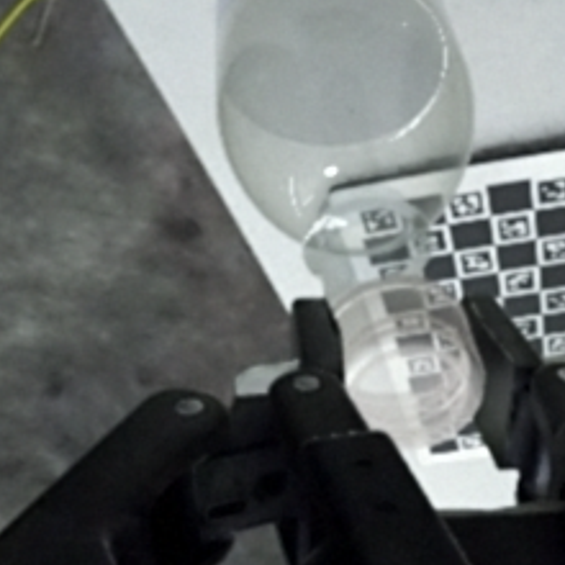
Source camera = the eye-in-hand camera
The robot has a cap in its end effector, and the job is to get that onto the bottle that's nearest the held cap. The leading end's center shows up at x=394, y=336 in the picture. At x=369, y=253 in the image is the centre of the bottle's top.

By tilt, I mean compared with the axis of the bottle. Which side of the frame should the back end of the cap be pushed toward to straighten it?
Left
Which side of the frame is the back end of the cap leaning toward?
Right
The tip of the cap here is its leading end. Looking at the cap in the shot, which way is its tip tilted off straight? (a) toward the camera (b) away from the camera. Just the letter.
b
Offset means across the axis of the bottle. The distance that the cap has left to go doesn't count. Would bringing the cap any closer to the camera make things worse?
Yes
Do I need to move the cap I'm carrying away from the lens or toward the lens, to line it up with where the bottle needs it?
I need to move it away from the lens.
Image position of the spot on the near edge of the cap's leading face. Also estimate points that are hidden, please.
x=383, y=276
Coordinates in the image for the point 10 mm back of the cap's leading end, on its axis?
x=401, y=367
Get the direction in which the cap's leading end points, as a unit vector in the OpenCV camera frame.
[-0.02, -0.67, 0.74]
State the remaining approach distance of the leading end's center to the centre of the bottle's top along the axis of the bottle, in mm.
30 mm
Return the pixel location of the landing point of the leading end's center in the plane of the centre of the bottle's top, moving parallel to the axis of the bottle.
x=377, y=234
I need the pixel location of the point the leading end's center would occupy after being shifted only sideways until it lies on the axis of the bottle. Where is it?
x=384, y=355
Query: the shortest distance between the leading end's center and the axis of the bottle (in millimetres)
7
